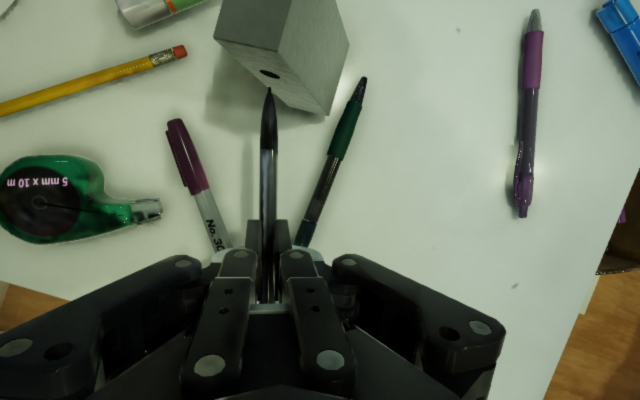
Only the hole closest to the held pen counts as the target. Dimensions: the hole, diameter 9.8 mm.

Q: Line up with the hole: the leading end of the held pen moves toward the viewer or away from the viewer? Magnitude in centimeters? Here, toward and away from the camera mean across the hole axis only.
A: away, 0.1 cm

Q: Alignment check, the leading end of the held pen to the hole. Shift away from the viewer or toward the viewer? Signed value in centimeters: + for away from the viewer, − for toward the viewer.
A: 0.1

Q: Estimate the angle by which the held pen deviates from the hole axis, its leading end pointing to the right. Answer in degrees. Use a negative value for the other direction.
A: -15

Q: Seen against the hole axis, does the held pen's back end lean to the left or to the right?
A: right
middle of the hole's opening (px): [269, 74]
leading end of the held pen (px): [269, 87]
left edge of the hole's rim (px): [259, 70]
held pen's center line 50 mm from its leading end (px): [268, 195]
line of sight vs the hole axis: 76°
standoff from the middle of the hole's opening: 0.6 cm
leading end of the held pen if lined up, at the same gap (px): [266, 86]
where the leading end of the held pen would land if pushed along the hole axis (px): [273, 75]
